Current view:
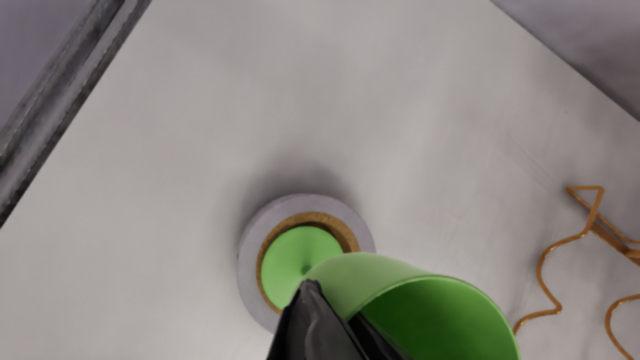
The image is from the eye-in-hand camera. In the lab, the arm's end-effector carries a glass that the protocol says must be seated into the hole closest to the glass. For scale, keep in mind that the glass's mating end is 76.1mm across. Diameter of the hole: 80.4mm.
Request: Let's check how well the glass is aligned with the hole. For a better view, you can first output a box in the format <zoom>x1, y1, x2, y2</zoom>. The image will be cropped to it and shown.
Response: <zoom>200, 180, 380, 360</zoom>
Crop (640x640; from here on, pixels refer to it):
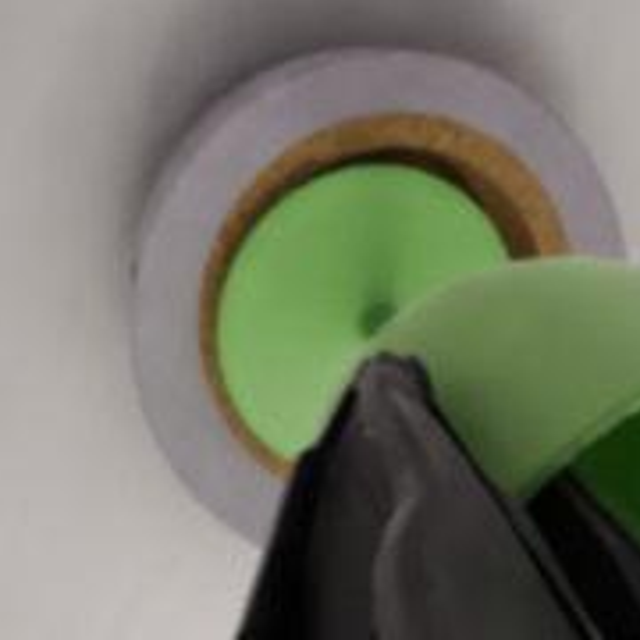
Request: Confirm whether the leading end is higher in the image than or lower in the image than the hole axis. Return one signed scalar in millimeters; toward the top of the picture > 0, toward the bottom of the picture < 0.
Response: -1.4
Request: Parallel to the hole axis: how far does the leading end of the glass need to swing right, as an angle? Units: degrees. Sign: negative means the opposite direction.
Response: +1
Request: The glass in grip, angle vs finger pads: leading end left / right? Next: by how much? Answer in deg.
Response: Left, 2°
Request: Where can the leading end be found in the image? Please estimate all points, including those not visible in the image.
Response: [372, 317]
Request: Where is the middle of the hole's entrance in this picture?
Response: [396, 306]
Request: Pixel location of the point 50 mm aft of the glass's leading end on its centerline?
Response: [431, 384]
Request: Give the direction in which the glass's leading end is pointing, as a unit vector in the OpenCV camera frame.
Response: [-0.29, 0.04, 0.96]
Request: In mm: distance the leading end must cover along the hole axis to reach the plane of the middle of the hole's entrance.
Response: Hard to tell from this far: probably 0 to 7 mm. A closer look would settle it.
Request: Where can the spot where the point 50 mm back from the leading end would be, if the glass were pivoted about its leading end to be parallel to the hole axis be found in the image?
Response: [426, 383]
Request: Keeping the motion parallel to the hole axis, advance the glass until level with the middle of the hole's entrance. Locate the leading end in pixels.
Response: [369, 314]
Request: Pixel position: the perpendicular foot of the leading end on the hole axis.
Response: [399, 310]
